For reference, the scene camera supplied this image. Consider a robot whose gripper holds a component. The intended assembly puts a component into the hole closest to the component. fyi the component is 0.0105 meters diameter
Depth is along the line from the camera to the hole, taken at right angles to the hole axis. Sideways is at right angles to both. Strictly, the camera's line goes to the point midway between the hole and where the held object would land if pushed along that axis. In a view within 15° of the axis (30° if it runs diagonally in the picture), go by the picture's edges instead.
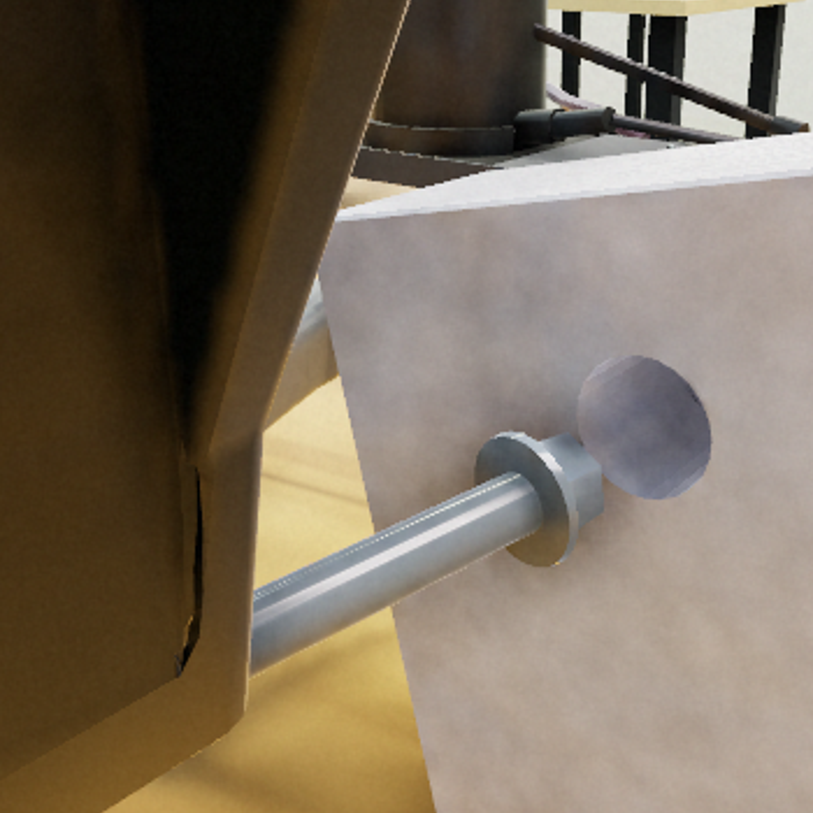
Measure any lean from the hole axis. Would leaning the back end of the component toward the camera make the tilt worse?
No
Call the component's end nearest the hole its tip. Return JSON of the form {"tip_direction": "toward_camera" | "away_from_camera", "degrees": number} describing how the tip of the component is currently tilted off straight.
{"tip_direction": "toward_camera", "degrees": 11}
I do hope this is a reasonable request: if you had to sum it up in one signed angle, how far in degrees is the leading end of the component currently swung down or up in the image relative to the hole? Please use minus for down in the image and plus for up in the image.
-7°
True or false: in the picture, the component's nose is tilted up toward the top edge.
False
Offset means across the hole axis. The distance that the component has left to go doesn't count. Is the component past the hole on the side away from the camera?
Yes
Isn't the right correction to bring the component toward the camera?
Yes
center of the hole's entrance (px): (641, 428)
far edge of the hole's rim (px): (592, 462)
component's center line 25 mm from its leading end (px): (301, 609)
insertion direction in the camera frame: [0.57, -0.31, 0.76]
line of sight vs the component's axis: 51°
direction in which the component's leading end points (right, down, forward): [0.73, -0.30, 0.62]
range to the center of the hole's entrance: 8.5 cm
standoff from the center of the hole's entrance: 3.2 mm
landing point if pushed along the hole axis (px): (598, 460)
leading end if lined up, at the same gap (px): (620, 443)
